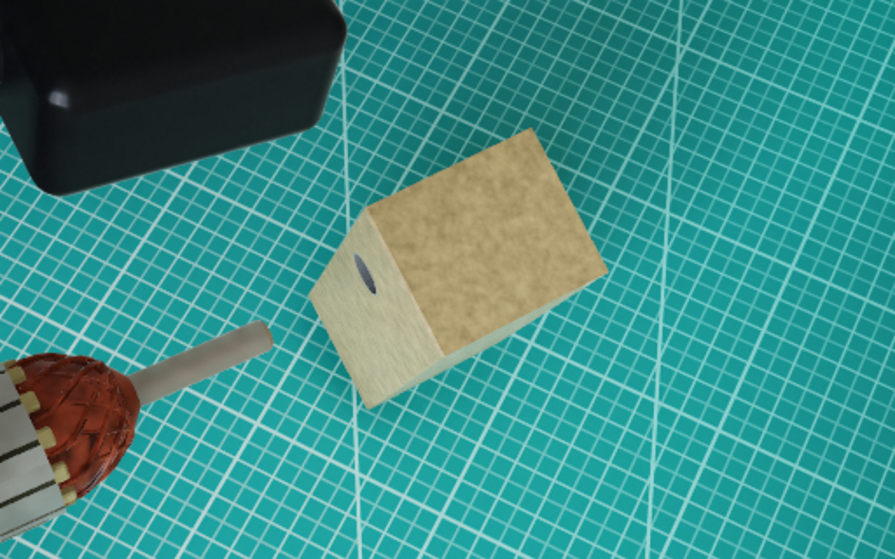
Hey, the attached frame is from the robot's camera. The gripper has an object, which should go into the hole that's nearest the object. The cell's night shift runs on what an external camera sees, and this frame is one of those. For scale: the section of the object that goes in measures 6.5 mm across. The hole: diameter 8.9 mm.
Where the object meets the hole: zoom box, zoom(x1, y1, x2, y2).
zoom(80, 40, 460, 420)
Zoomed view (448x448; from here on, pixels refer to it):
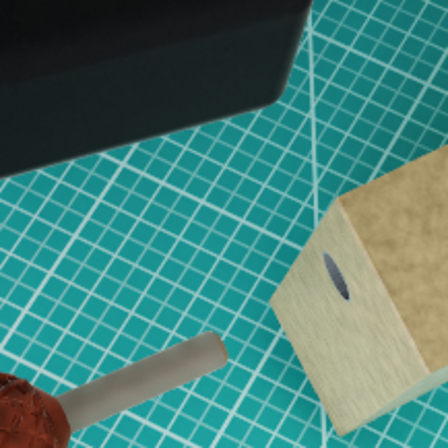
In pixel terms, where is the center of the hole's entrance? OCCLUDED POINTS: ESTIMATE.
(336, 276)
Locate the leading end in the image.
(221, 346)
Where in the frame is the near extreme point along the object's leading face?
(225, 344)
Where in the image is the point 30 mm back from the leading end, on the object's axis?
(54, 419)
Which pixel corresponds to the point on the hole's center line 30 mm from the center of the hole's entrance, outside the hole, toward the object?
(178, 354)
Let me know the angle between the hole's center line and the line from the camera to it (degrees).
78°
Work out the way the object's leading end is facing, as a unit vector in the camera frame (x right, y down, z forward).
[0.87, -0.38, 0.31]
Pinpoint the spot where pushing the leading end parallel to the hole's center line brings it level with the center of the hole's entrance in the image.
(343, 285)
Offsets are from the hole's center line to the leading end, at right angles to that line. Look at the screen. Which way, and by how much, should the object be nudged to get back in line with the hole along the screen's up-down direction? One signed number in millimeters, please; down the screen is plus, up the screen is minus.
-2 mm
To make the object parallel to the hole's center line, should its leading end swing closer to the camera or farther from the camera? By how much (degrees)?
closer, 3°
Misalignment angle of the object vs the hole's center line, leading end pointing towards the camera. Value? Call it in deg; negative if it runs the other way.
-3
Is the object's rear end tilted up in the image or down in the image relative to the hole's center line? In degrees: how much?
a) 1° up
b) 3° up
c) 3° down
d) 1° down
b
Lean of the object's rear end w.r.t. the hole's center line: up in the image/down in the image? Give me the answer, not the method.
up
